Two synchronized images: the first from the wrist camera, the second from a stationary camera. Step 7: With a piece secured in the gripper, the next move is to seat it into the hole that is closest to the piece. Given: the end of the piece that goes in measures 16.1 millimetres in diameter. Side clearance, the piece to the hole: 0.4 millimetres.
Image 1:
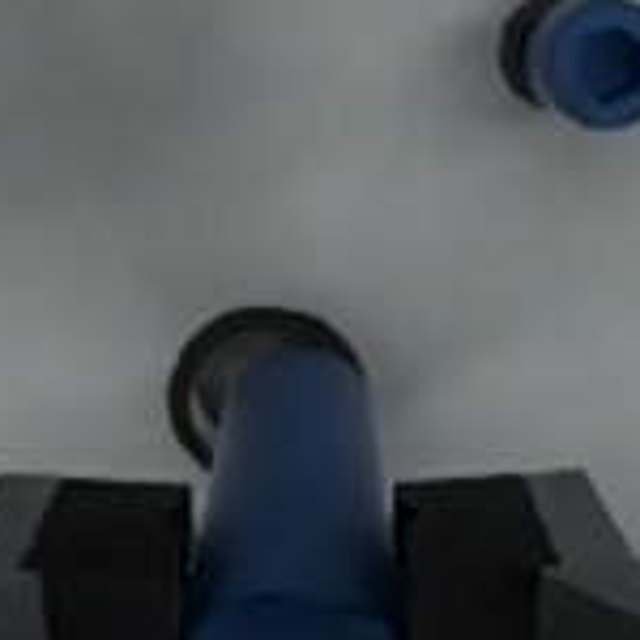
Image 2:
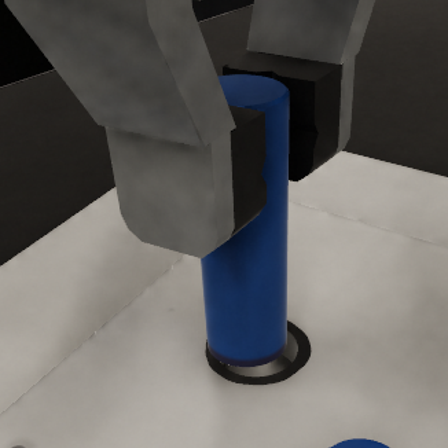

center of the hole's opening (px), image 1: (269, 402)
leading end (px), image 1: (299, 414)
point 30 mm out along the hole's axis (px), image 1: (281, 519)
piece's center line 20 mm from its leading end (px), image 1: (297, 495)
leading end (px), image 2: (247, 344)
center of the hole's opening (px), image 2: (256, 348)
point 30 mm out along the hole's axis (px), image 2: (252, 223)
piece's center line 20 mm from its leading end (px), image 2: (245, 258)
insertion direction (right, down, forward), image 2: [0.02, 0.71, 0.71]
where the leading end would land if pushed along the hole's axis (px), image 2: (247, 356)
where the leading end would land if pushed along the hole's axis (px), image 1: (298, 403)

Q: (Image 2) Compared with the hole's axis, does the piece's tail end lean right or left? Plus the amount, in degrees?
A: 1 degree right

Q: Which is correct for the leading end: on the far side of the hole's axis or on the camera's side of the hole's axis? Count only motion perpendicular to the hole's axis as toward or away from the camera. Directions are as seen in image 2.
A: camera's side

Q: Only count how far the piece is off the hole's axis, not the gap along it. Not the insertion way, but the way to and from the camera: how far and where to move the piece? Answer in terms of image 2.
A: 2 mm farther from the camera

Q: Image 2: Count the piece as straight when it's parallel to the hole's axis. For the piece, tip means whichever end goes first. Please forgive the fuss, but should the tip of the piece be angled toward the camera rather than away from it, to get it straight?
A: No

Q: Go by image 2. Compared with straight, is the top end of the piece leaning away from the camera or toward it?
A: Away
